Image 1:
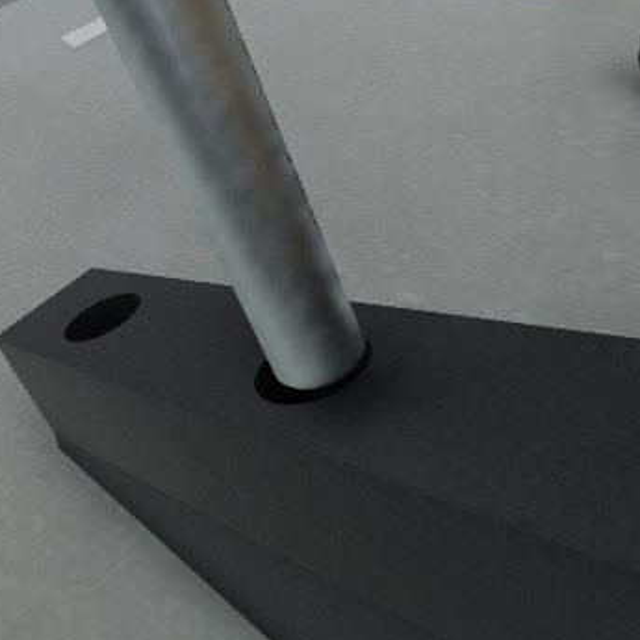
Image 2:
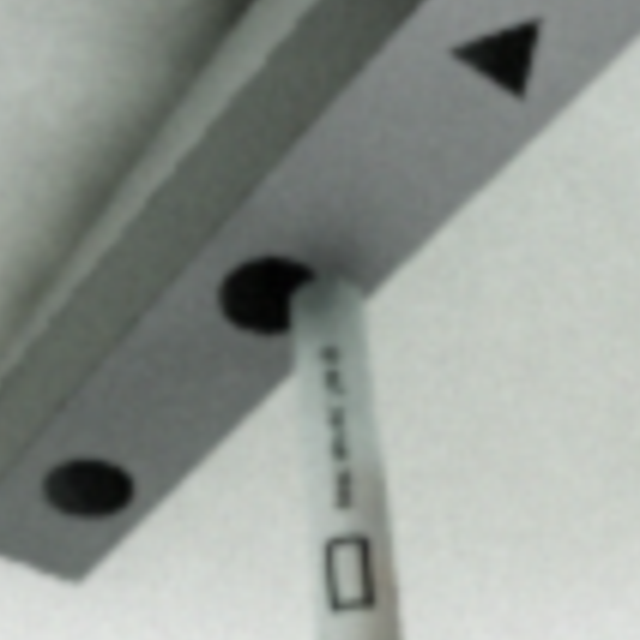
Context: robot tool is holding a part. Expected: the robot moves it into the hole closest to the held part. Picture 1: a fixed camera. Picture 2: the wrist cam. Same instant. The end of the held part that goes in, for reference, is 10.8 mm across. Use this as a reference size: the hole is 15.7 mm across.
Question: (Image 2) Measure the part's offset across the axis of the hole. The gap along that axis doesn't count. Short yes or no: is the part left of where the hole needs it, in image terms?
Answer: No

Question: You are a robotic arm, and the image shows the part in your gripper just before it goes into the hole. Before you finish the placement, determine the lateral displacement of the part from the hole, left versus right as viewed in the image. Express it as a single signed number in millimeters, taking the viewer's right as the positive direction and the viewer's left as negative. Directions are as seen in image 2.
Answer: +8 mm

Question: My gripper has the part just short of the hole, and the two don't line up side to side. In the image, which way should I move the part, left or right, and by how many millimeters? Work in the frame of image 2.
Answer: Left, 8 mm

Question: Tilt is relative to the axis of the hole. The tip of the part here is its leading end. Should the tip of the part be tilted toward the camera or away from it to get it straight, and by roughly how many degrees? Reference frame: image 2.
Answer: Away from the camera, 2°

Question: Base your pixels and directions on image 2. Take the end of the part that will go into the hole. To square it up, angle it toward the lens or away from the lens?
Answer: Away from the lens

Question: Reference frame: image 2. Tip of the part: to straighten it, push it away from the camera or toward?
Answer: Away

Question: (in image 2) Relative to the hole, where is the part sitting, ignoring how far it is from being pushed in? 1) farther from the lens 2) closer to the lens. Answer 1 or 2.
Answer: 2

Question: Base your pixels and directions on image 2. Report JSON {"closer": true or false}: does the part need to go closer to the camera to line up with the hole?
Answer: {"closer": false}

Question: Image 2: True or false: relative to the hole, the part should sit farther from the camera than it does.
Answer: True
